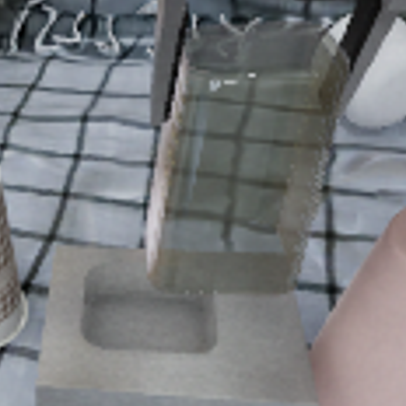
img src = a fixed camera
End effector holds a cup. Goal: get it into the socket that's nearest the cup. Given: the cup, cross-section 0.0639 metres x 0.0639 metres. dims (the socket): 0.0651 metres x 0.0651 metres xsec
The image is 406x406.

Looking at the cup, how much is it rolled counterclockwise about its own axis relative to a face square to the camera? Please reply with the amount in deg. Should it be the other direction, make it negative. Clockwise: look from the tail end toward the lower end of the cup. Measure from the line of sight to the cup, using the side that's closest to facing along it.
12
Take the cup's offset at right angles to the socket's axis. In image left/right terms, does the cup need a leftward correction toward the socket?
Yes
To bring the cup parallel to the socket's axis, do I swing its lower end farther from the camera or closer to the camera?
farther
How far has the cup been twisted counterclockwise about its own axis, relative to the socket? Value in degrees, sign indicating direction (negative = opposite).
1
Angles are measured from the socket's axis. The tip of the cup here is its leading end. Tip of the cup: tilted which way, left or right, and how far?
2° to the right
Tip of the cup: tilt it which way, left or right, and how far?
2° to the left
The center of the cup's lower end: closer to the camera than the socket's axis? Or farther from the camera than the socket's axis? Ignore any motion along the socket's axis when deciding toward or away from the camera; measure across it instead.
farther
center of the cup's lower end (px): (216, 255)
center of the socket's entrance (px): (148, 305)
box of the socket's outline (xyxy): [79, 262, 220, 356]
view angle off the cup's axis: 58°
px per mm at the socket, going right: 2.0
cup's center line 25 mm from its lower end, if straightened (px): (227, 209)
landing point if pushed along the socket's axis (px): (204, 301)
